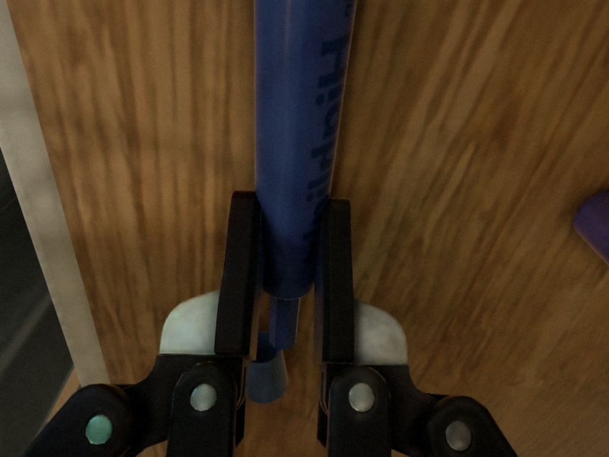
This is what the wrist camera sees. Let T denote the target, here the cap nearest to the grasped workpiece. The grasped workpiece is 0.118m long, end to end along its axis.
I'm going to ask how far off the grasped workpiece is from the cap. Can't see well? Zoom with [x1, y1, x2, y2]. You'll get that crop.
[180, 220, 390, 430]
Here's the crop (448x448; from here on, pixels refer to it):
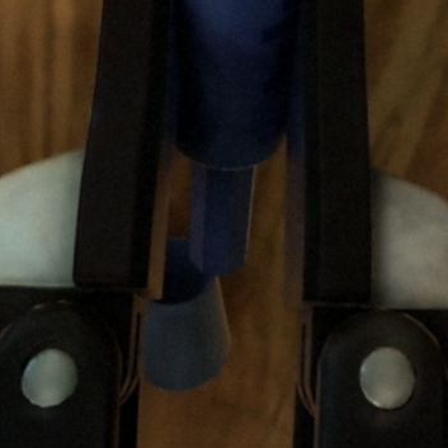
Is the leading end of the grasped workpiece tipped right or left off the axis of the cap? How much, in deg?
4° left
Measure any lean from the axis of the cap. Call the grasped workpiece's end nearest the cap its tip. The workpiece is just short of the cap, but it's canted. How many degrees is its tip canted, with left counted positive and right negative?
+4°
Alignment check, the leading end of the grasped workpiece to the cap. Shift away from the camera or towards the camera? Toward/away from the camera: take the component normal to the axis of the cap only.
Away
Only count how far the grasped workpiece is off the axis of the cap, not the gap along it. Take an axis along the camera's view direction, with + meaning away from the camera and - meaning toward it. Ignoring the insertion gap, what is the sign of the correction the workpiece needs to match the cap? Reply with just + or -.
+
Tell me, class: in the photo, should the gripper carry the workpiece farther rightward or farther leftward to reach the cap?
It should carry it farther leftward.
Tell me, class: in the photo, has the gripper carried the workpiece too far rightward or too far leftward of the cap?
It has carried it too far rightward.
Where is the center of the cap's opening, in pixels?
(173, 271)
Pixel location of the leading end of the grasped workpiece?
(218, 252)
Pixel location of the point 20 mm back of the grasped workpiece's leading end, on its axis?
(224, 160)
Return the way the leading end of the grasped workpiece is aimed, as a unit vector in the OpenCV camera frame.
[-0.08, 0.80, 0.60]
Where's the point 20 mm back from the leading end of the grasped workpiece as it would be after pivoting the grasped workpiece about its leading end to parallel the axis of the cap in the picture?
(213, 159)
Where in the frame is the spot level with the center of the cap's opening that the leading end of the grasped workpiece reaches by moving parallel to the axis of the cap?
(222, 319)
